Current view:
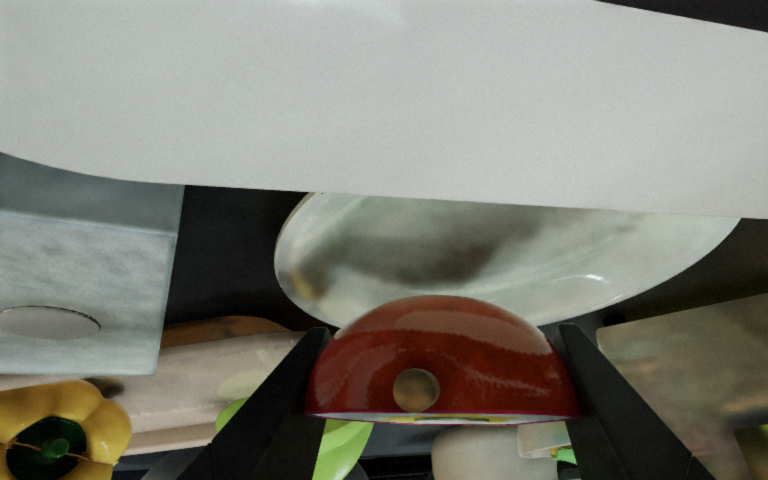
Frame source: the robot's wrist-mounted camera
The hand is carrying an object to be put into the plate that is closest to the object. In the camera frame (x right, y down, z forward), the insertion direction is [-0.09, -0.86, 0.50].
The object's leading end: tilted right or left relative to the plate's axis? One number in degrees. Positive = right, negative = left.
8
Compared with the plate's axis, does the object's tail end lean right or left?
left
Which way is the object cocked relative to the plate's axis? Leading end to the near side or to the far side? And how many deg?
near side, 5 degrees
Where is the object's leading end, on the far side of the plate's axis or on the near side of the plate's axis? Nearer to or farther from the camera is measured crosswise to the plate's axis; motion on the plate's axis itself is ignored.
far side
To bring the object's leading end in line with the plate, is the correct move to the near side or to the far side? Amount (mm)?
near side, 3.1 mm
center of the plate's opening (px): [498, 267]
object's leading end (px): [438, 301]
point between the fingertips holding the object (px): [447, 332]
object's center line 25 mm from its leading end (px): [441, 414]
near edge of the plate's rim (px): [490, 129]
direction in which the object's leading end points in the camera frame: [0.02, -0.92, 0.40]
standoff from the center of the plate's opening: 4.5 mm
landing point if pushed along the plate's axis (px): [435, 283]
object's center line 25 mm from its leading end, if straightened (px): [456, 412]
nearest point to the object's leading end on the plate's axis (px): [502, 285]
